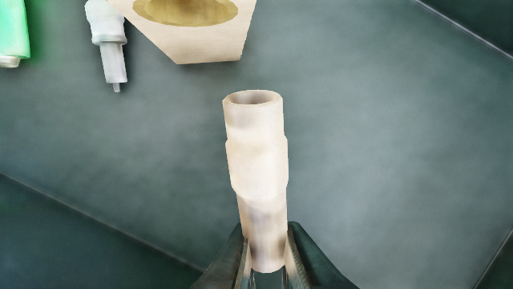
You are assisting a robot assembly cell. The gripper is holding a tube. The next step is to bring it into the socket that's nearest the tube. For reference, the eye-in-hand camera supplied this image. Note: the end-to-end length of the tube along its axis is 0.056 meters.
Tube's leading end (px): (251, 95)
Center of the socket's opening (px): (188, 11)
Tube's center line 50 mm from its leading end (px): (265, 244)
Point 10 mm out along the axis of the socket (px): (193, 55)
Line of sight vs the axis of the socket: 72 degrees
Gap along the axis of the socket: 20.4 mm
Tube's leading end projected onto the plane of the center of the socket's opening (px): (244, 6)
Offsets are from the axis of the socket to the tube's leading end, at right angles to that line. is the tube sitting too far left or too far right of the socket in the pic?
too far right
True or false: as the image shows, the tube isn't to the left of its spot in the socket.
True
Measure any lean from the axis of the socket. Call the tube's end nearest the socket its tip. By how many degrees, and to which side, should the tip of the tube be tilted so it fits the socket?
2° to the right
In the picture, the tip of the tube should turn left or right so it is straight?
right
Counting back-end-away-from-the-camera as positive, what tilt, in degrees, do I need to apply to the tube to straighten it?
-19 degrees
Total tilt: 19 degrees
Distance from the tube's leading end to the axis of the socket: 13.2 mm
